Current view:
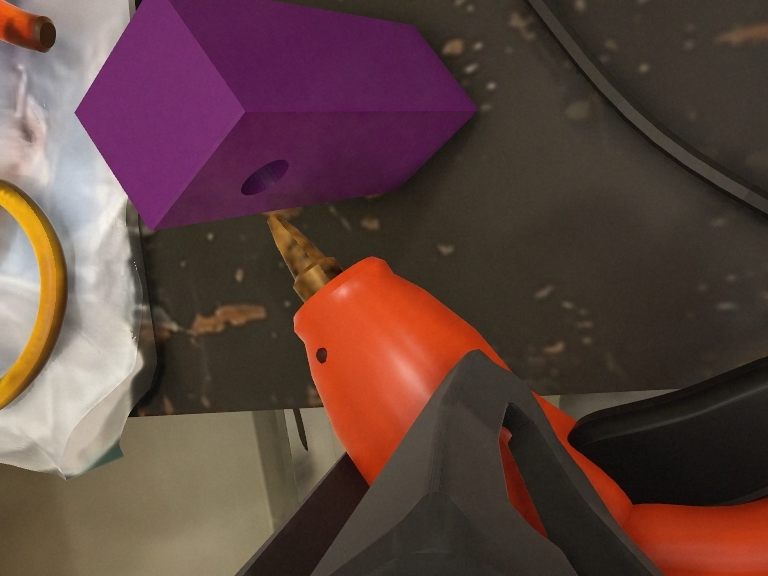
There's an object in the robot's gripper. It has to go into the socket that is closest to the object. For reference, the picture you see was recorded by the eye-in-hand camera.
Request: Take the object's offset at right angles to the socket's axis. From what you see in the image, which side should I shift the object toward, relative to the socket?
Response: The right

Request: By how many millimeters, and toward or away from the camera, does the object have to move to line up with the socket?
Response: 2.4 mm away from the camera.

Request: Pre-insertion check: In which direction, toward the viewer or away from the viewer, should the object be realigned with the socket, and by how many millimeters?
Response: Away from the viewer, 2.4 mm

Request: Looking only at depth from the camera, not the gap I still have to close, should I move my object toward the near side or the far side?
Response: Toward the far side.

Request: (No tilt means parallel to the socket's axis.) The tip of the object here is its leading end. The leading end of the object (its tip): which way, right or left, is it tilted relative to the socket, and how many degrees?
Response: Left, 3°

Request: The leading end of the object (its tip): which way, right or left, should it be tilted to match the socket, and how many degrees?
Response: Right, 3°

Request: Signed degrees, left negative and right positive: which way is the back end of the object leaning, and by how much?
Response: +3°

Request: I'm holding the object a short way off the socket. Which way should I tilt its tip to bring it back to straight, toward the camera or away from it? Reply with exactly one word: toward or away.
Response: away

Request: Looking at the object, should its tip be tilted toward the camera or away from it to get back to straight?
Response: away
